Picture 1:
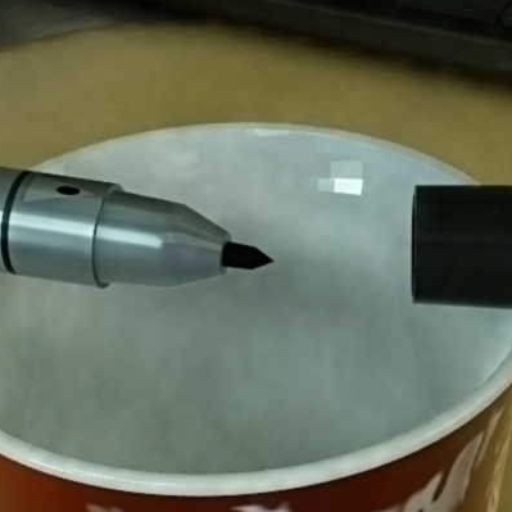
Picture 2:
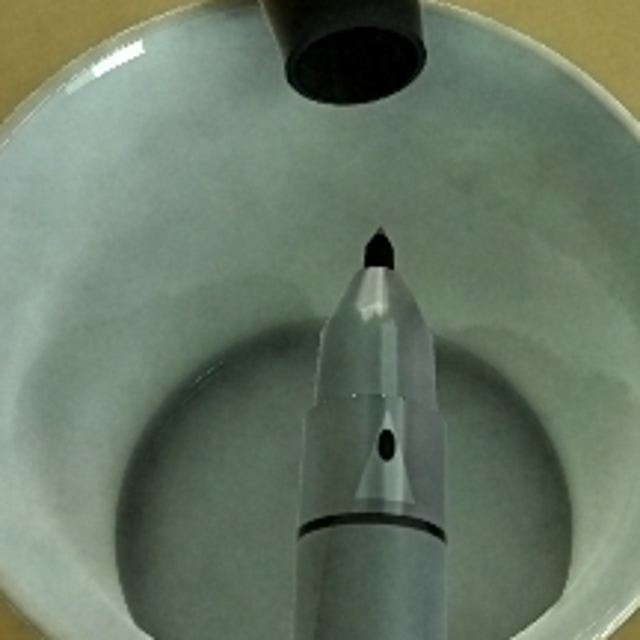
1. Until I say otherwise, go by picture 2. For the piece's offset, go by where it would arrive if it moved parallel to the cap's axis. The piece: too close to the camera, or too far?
Too far
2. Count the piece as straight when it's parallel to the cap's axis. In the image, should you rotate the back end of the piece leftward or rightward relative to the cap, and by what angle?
Rightward, 10°
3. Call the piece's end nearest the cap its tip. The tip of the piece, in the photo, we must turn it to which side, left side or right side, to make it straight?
left
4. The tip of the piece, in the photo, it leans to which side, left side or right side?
right
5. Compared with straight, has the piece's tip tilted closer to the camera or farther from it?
Farther from the camera.
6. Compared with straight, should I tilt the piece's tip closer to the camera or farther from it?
Closer to the camera.
